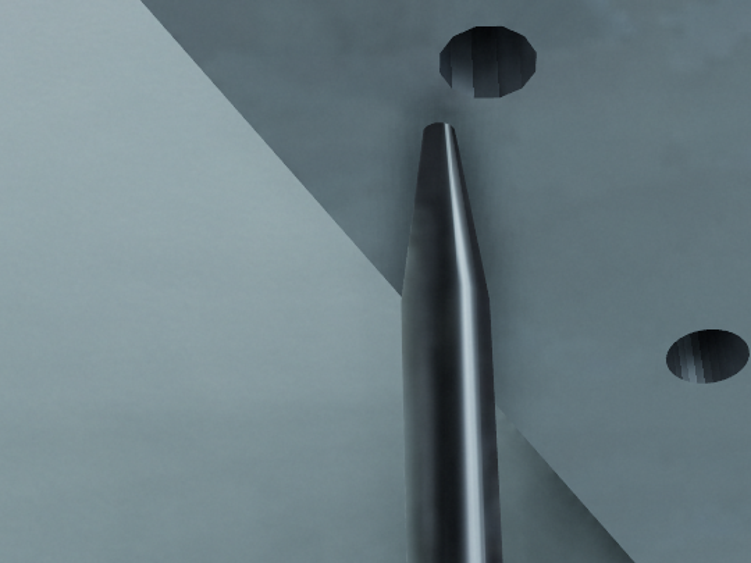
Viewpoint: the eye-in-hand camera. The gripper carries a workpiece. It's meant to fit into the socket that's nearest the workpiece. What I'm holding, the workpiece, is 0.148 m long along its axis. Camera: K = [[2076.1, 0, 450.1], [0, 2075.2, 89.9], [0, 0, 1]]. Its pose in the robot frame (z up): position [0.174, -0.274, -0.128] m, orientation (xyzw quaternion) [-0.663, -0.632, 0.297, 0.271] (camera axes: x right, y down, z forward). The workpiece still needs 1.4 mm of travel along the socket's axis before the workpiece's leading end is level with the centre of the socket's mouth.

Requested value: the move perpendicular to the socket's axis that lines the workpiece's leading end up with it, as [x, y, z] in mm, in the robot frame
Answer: [0.0, 2.9, 3.7]

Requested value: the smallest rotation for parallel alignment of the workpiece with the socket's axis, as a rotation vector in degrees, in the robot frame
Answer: [0, -11, 0]

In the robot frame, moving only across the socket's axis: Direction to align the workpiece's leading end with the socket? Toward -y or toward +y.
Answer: +y

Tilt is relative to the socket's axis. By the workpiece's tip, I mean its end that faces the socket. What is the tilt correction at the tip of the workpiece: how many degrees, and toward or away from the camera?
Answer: 11° away from the camera

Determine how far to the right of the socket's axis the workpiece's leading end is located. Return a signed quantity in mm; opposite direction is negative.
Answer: -2.9

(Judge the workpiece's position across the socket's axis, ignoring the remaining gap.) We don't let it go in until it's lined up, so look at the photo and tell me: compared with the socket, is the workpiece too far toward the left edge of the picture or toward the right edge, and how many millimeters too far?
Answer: Toward the left edge, 2.9 mm

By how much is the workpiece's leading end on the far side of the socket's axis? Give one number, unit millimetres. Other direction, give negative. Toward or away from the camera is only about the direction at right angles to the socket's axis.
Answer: 3.8

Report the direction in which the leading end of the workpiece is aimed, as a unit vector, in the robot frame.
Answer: [-0.98, 0.00, 0.19]

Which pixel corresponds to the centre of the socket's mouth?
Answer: [487, 62]

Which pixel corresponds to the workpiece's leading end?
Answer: [439, 131]

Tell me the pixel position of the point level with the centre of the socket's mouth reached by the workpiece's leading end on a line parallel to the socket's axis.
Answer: [438, 114]

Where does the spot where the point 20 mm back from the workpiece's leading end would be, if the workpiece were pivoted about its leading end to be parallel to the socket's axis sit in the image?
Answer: [447, 416]

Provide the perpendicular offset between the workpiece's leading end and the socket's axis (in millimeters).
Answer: 4.7 mm
